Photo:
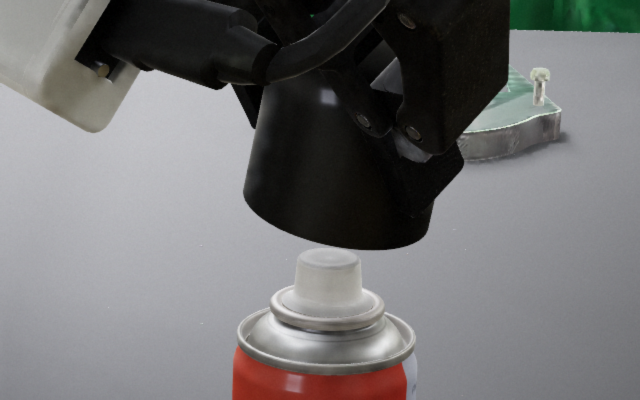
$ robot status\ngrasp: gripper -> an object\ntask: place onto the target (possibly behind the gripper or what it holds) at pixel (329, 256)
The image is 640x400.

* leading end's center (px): (335, 207)
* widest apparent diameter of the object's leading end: 188 px
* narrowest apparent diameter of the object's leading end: 74 px
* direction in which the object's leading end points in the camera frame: [-0.19, 0.90, 0.39]
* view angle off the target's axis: 71 degrees
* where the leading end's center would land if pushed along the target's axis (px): (334, 258)
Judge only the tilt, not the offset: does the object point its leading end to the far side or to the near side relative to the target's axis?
far side
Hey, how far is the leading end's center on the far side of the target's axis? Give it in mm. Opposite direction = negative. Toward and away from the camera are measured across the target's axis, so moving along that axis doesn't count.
-1.0
